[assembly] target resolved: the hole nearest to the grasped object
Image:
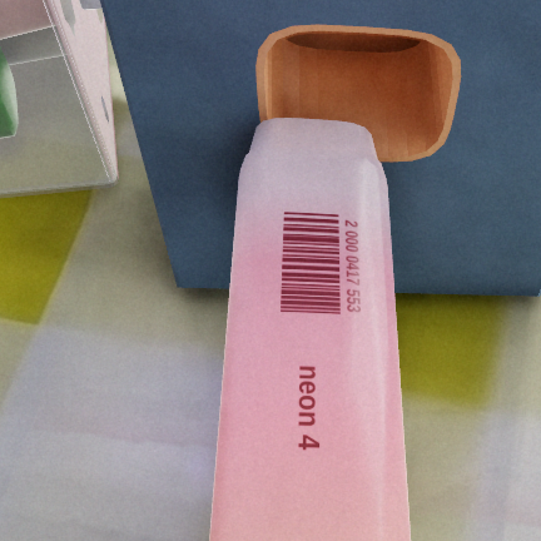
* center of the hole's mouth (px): [358, 100]

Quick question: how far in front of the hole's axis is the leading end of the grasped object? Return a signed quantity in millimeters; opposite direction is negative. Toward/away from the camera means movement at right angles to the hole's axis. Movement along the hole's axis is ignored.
-7.2

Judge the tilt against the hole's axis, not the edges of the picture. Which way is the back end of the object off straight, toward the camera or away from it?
Toward the camera, by 5°.

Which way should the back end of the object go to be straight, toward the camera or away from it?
Away from the camera, by 5°.
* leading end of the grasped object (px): [314, 149]
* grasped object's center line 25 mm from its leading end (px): [313, 248]
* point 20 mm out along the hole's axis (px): [362, 190]
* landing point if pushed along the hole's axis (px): [314, 143]

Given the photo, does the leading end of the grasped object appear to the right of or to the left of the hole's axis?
left

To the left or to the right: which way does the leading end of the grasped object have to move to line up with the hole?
right

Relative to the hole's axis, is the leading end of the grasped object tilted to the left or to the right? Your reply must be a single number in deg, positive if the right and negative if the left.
1

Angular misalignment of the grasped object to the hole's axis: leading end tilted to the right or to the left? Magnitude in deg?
1° right
